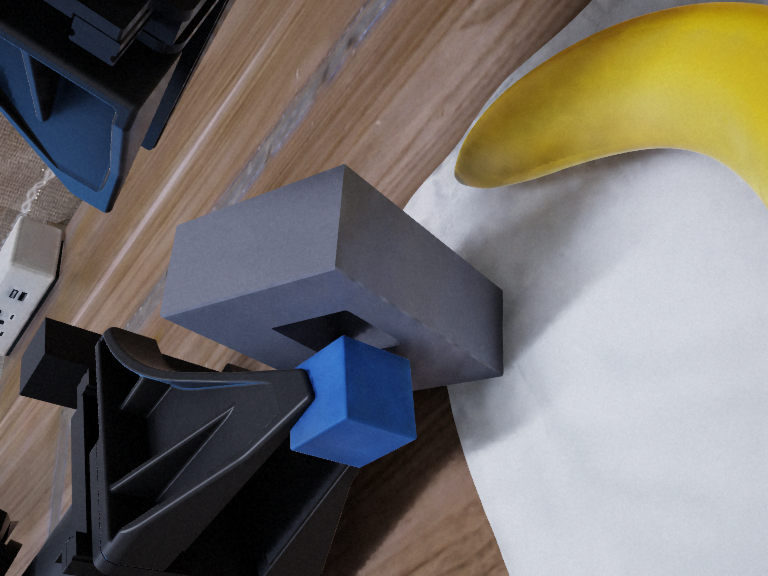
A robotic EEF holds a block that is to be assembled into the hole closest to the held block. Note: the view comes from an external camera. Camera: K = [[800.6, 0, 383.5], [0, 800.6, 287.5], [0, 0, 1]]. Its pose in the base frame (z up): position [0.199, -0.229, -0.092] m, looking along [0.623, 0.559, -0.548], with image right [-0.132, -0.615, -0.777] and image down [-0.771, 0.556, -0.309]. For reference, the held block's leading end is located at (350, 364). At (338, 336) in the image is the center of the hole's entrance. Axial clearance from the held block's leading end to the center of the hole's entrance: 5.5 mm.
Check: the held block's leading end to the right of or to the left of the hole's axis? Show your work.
Leading end at (350, 364), hole at (338, 336)
Gap along the axis ≈ 5.5 mm
Pushed straight in, it lands at (351, 347)
Its miss has a component of 14.2 px right
Scale that way ≈ 3.37 px/mm
Offset = 14.2 / 3.37 = 4.2 mm
Final answer: Right

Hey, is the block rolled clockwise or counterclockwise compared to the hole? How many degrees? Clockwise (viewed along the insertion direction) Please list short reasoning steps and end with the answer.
Across its leading end, its midline runs from (315, 352) to (382, 376)
Matched to the hole, that would run from (322, 348) to (375, 379)
So it's rolled about 14° counterclockwise
Final answer: Counterclockwise, 14°

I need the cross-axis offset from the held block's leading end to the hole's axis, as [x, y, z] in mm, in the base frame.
[-1.3, -4.2, 8.1]

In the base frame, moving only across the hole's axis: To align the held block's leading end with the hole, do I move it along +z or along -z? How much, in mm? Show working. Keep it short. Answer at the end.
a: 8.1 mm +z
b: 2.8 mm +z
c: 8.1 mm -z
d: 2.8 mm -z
Move right ≈ -4.2 mm, along [-0.17, -0.54, -0.82]
Move to the far side ≈ -8.2 mm, along [0.25, 0.79, -0.57]
z: -4.2 × -0.82 + -8.2 × -0.57 = 8.1 mm
Final answer: a

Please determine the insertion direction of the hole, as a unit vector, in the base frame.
[0.95, -0.30, 0.00]

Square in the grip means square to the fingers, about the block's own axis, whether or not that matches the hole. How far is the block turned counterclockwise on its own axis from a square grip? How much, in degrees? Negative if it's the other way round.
0

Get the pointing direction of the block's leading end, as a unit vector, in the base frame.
[0.99, -0.11, 0.00]

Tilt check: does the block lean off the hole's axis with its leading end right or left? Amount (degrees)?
Left, 6°

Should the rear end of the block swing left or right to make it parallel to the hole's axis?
Left

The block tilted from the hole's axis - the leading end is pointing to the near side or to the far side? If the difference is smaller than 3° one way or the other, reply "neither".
Far side

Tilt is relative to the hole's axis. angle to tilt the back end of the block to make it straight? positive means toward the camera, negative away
-9°

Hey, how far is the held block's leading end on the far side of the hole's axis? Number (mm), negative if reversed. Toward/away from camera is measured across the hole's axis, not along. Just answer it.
8.2

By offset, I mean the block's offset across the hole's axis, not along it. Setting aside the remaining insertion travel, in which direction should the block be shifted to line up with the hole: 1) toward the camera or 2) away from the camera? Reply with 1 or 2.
1

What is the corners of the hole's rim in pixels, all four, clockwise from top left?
(270, 328), (346, 310), (404, 344), (330, 358)

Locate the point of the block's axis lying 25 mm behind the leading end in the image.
(353, 442)

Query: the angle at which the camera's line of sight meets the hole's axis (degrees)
68°
